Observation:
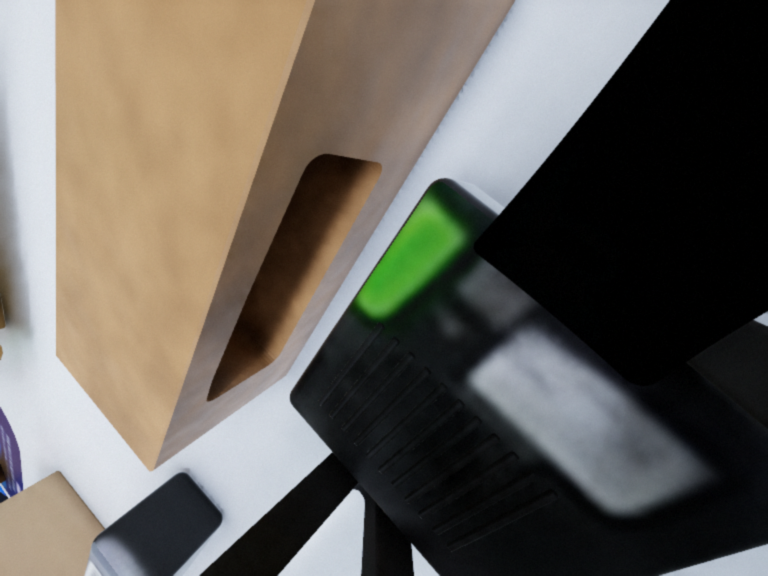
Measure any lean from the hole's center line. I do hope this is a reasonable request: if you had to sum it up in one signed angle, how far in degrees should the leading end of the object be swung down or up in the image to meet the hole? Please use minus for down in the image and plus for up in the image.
-2°

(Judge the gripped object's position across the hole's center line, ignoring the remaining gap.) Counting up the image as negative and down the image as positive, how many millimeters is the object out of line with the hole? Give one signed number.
-12.5 mm

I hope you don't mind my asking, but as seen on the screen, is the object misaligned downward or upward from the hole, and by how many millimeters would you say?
Upward, 12.5 mm

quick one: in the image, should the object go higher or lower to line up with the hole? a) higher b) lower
b

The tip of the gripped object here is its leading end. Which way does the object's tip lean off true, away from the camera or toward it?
Away

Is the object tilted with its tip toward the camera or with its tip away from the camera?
It's tilted 2° with its tip away from the camera.
